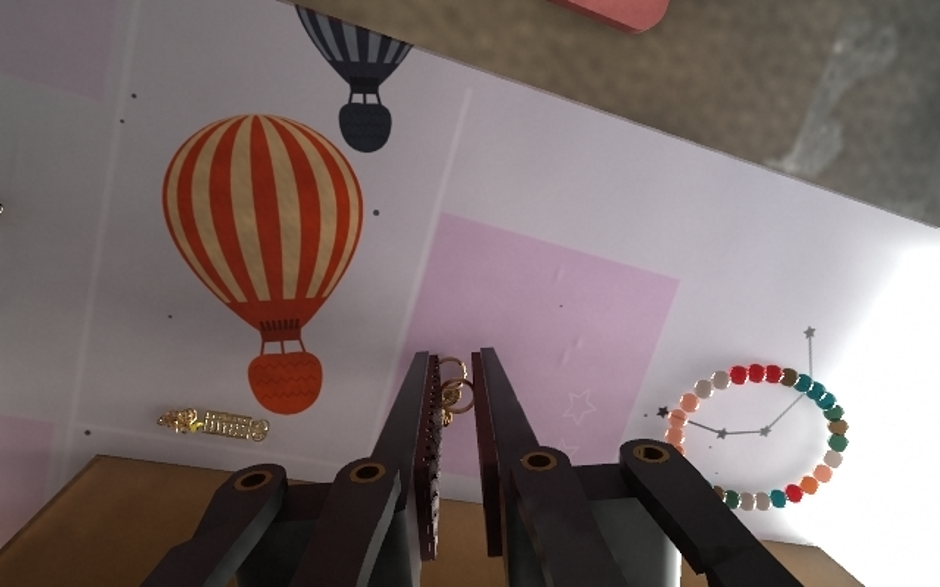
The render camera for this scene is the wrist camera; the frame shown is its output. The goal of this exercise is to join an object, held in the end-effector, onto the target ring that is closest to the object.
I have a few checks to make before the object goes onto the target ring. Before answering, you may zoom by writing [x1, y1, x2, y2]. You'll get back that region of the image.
[390, 300, 540, 450]
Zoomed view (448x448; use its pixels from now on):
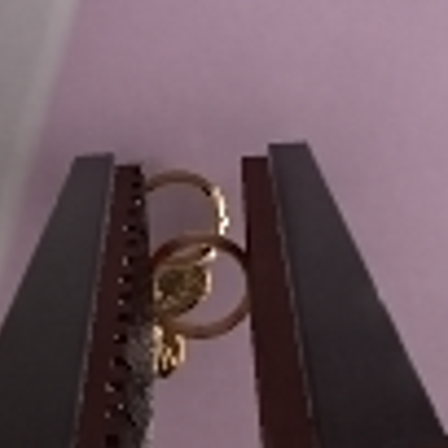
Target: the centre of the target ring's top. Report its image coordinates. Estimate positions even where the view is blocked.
[178, 225]
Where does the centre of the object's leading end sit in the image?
[196, 282]
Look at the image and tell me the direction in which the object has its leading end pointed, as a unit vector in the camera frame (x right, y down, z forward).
[-0.03, -0.28, 0.96]
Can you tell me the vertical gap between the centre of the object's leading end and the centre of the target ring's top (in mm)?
16
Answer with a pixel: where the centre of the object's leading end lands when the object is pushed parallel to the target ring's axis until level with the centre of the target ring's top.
[177, 226]
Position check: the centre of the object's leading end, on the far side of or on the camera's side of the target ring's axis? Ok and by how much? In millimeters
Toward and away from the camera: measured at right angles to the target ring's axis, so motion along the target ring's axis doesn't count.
0 mm
